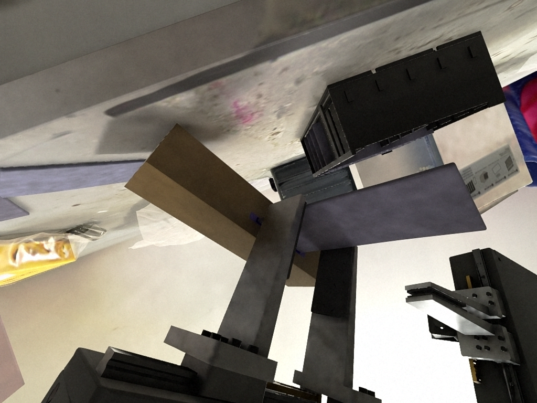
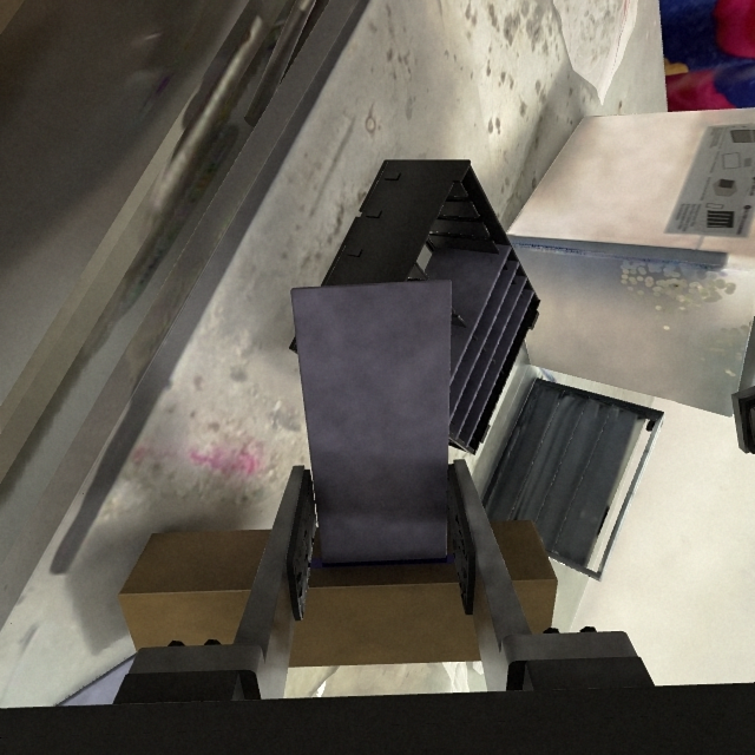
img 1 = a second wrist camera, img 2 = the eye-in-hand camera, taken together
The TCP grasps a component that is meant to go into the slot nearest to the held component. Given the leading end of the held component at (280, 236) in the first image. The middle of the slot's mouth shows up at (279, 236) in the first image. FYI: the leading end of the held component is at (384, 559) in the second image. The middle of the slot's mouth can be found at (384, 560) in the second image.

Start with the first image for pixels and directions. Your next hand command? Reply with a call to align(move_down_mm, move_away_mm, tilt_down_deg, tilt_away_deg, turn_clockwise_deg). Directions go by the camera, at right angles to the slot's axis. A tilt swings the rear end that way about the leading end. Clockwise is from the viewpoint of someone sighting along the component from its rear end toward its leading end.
align(0.0, 0.0, 0, 1, 1)
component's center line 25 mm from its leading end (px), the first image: (308, 231)
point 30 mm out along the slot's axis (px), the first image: (313, 229)
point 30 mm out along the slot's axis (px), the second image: (381, 497)
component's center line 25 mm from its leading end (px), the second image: (381, 506)
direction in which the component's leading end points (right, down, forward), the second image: [0.04, 0.90, 0.43]
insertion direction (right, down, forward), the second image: [0.04, 0.90, 0.42]
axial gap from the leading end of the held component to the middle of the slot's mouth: 0.8 mm
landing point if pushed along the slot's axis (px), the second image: (384, 560)
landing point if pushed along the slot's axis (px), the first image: (279, 236)
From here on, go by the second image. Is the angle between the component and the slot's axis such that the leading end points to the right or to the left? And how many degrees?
0 deg
